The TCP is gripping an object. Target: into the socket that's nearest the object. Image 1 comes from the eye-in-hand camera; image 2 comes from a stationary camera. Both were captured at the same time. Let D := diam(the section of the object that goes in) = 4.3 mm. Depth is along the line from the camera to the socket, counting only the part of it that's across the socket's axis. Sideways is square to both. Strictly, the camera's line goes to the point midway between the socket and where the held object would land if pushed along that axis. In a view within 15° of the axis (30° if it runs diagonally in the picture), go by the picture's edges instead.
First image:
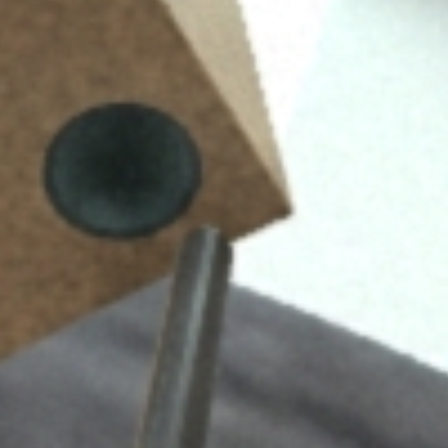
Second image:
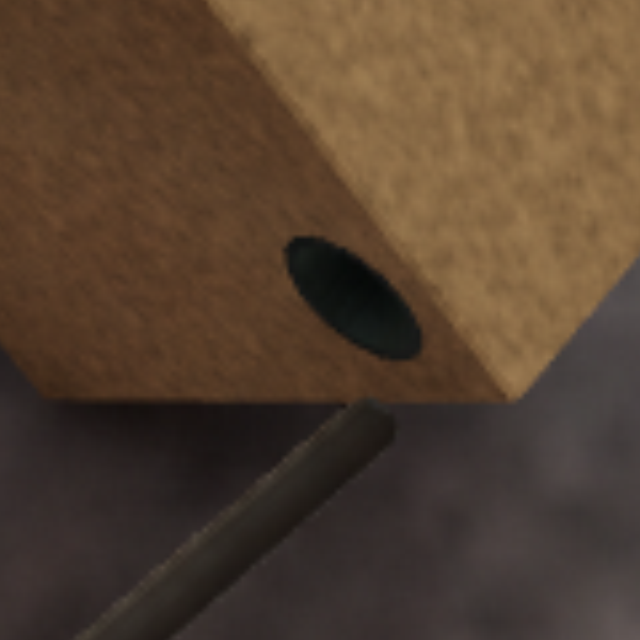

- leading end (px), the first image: [207, 245]
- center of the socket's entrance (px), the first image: [122, 173]
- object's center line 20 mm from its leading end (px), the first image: [176, 412]
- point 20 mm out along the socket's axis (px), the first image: [134, 326]
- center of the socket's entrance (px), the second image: [353, 299]
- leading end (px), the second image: [383, 414]
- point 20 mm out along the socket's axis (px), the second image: [173, 508]
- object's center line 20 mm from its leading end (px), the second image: [165, 604]
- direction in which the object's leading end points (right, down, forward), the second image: [0.69, -0.61, 0.39]
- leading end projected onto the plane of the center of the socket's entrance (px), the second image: [429, 359]
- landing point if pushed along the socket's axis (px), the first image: [201, 208]
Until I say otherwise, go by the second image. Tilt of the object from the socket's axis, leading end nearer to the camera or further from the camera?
nearer
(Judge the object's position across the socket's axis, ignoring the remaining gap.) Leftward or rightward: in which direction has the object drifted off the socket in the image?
Rightward
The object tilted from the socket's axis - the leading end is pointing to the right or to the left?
right
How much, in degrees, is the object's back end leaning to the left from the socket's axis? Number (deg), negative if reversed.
8.2
